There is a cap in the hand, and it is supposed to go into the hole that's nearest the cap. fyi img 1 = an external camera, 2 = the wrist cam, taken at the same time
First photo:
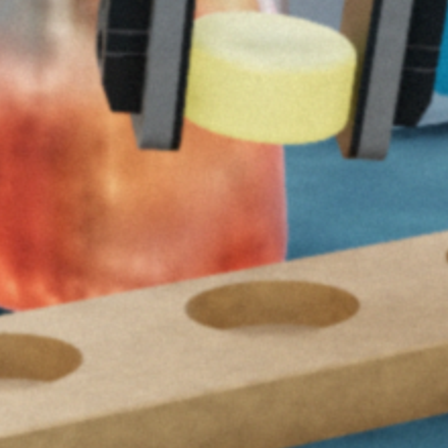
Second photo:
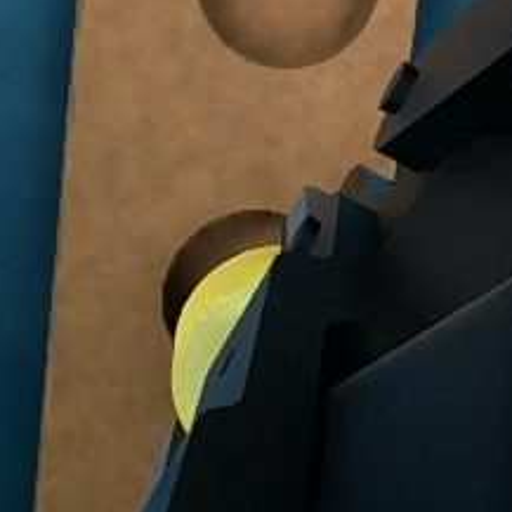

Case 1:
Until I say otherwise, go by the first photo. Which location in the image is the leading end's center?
(260, 114)
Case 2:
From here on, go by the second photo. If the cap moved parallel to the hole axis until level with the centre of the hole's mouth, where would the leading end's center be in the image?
(237, 279)
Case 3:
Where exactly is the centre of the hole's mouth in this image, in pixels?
(252, 299)
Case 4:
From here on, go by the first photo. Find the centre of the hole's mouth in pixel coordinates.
(272, 306)
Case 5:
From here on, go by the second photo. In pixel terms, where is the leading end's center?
(282, 344)
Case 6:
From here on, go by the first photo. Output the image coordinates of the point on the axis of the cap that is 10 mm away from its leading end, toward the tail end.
(267, 58)
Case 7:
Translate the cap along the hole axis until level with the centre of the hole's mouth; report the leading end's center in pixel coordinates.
(264, 313)
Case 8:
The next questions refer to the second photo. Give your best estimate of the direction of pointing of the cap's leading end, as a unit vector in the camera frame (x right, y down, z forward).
[-0.02, -0.25, 0.97]
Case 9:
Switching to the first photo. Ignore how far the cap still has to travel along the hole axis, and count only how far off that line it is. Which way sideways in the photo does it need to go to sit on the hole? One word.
right
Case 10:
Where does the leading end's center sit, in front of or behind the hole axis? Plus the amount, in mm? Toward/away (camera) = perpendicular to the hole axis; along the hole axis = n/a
in front, 4.1 mm
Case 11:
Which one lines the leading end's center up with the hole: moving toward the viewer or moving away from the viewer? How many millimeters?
away, 4.1 mm
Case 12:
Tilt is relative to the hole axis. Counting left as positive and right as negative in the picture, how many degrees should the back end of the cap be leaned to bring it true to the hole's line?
8°
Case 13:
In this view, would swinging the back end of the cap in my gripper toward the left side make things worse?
No
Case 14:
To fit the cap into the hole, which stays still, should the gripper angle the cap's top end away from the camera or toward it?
Angle the top end 5 degrees away from the camera.
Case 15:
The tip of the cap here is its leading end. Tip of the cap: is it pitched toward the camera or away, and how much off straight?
Away, 5°
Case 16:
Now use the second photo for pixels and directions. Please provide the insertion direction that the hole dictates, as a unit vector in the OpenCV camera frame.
[-0.18, -0.19, 0.97]
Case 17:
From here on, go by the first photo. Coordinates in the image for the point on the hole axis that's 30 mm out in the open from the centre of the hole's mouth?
(268, 138)
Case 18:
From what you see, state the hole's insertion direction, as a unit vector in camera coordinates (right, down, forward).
[0.02, 0.95, 0.32]
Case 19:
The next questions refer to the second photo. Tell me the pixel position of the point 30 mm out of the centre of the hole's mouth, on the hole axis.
(291, 356)
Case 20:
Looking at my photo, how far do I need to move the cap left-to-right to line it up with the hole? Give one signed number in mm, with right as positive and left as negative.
+2.5 mm
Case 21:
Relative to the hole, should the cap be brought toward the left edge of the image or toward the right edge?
It should be brought toward the right edge.
